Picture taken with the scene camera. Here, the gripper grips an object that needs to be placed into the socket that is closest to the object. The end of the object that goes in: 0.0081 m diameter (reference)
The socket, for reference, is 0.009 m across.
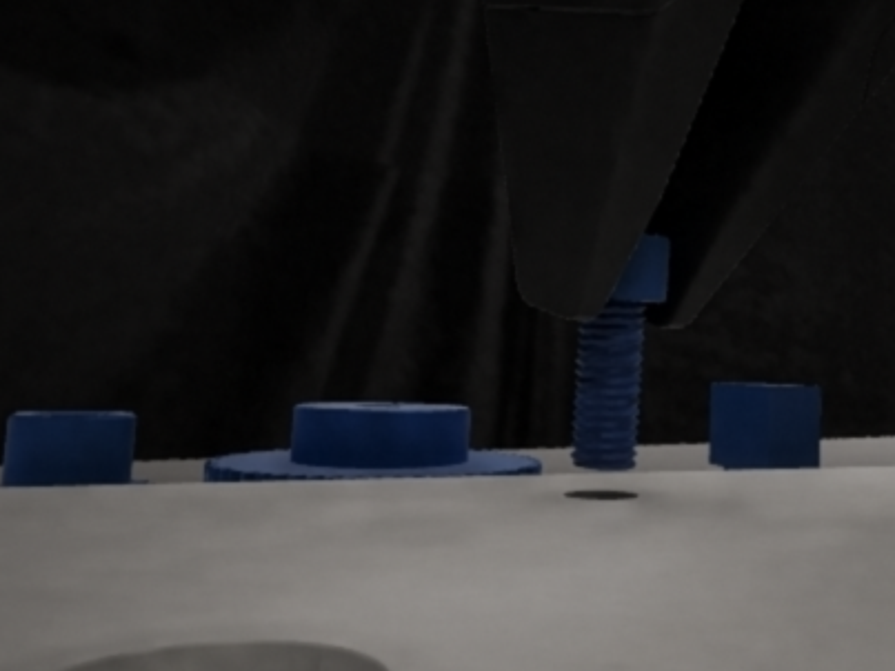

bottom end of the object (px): [602, 463]
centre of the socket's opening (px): [601, 494]
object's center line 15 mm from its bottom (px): [611, 341]
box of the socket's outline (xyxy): [564, 489, 638, 499]
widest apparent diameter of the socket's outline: 74 px
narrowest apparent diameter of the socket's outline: 9 px
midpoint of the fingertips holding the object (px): [602, 318]
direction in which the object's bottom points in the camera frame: [-0.07, 1.00, -0.02]

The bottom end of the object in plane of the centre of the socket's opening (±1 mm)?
no
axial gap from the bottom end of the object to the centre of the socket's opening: 0.0036 m
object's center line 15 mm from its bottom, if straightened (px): [606, 340]
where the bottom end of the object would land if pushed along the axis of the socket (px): [601, 493]

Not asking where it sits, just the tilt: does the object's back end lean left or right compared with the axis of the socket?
right

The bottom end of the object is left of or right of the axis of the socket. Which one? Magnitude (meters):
0.0001 m right

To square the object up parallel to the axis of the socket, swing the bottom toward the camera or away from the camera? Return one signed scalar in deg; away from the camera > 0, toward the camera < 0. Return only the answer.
-6
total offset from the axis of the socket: 0.0005 m
